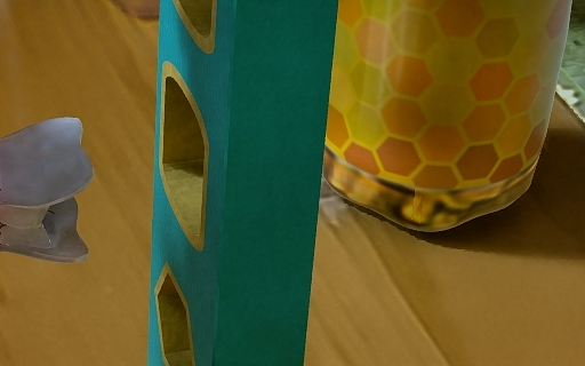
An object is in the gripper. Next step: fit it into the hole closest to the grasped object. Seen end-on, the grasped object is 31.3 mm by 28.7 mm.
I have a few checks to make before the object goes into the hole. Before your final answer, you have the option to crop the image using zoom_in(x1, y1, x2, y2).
zoom_in(0, 40, 320, 360)
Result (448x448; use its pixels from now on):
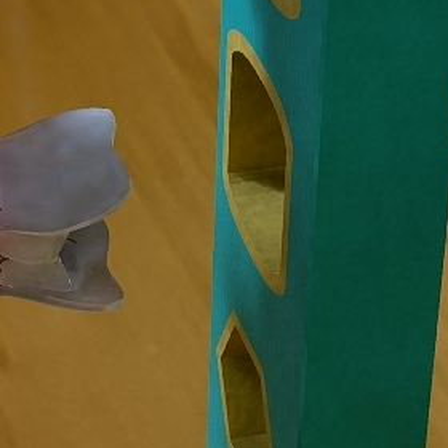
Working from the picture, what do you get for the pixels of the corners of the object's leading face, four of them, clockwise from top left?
(113, 100), (135, 185), (126, 314), (105, 228)
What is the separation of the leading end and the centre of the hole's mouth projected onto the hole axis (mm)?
25.2 mm
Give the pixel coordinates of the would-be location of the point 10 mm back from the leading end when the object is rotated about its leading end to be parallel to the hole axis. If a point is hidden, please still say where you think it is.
(64, 215)
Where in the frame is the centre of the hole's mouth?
(255, 161)
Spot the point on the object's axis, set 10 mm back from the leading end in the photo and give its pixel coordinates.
(64, 212)
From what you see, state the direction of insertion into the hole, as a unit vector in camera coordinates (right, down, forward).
[0.94, -0.14, 0.32]
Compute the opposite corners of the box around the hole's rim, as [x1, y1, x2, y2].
[227, 50, 285, 274]
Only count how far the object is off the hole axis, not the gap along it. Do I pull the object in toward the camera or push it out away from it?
Pull it in toward the camera, 3.4 mm.
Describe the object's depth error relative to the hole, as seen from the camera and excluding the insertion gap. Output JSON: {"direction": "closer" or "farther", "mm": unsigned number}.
{"direction": "farther", "mm": 3.4}
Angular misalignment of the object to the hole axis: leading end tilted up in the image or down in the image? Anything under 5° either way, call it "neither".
neither
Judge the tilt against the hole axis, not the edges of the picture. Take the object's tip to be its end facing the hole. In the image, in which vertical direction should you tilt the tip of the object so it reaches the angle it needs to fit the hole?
Up
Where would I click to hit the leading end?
(119, 208)
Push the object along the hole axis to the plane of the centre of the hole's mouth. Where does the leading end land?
(254, 189)
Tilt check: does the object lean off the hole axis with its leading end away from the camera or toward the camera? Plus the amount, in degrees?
toward, 3°
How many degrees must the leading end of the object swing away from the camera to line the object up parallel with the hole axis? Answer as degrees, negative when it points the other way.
3
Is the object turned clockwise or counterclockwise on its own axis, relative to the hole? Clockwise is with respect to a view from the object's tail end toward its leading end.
clockwise
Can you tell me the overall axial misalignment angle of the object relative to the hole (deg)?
5°
